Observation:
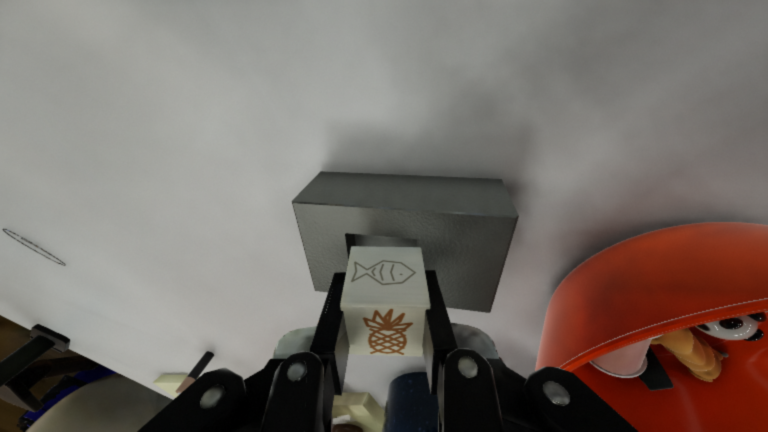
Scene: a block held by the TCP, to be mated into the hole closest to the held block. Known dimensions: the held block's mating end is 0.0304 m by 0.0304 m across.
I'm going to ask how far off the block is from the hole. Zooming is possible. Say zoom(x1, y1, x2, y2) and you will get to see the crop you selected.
zoom(300, 170, 460, 330)
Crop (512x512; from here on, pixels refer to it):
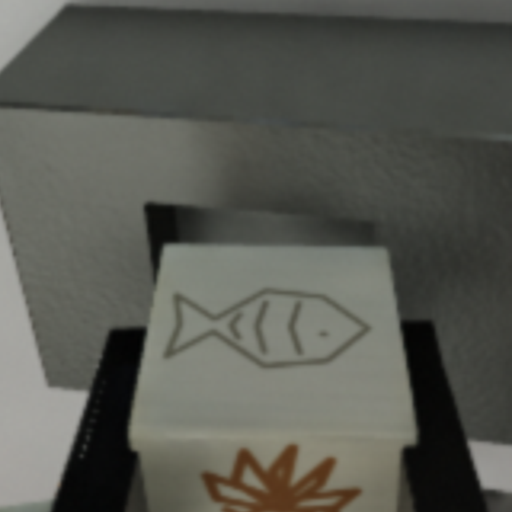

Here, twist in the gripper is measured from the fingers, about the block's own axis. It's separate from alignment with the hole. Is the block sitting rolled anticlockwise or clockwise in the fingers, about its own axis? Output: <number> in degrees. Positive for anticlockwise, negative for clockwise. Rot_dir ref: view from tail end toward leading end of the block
-1

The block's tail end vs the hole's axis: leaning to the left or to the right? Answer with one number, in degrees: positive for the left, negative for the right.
-9

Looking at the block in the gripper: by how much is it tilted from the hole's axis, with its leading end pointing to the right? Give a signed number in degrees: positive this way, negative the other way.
-9

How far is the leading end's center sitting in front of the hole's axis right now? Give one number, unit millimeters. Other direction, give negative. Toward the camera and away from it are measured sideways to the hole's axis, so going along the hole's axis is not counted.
5.0

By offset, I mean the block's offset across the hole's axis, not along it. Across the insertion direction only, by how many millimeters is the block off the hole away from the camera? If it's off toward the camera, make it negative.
-5.0 mm

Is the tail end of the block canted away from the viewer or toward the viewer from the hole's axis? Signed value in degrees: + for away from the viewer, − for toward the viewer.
-2

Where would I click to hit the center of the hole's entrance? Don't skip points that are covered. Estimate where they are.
x=260, y=299

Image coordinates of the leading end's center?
x=273, y=325

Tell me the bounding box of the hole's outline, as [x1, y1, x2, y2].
[142, 201, 375, 388]

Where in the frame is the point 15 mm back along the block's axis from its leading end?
x=273, y=409

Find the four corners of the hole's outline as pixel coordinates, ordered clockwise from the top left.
x=142, y=201, x=375, y=221, x=368, y=388, x=165, y=364

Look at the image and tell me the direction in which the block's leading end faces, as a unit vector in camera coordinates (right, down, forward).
[0.01, -0.54, 0.84]

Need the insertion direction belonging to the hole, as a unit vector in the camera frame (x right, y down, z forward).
[0.18, -0.54, 0.82]

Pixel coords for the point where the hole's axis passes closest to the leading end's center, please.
x=248, y=343

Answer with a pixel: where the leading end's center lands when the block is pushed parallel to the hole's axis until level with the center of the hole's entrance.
x=284, y=281

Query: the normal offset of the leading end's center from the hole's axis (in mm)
5.7
